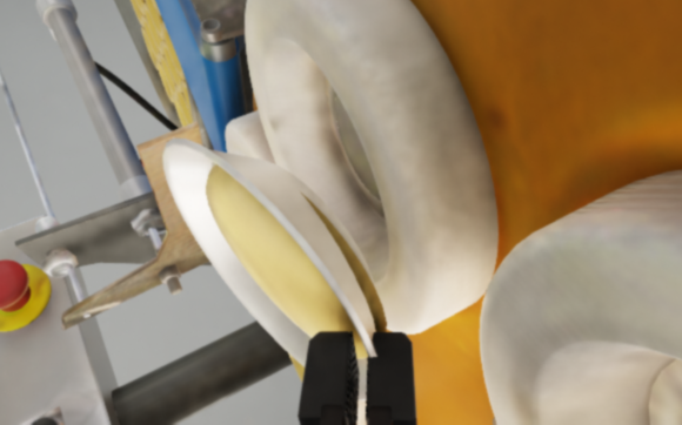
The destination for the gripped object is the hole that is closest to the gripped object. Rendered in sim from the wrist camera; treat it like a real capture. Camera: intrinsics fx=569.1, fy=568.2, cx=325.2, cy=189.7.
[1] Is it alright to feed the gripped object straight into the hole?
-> No. Swing the gripped object's tail end 14 degrees toward the top of the picture and 9 degrees away from the viewer, pivoting on its leading end. Shift the gripped object 16.1 mm toward the top of the picture and 14.1 mm away from the viewer. Then push it straight in.
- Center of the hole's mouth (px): (321, 165)
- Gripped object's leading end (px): (306, 239)
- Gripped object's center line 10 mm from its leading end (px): (276, 264)
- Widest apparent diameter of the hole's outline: 258 px
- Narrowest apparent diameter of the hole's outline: 77 px
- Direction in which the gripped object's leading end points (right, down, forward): [0.71, -0.56, 0.41]
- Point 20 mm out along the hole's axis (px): (255, 192)
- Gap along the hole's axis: 15.1 mm
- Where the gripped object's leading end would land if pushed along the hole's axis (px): (359, 215)
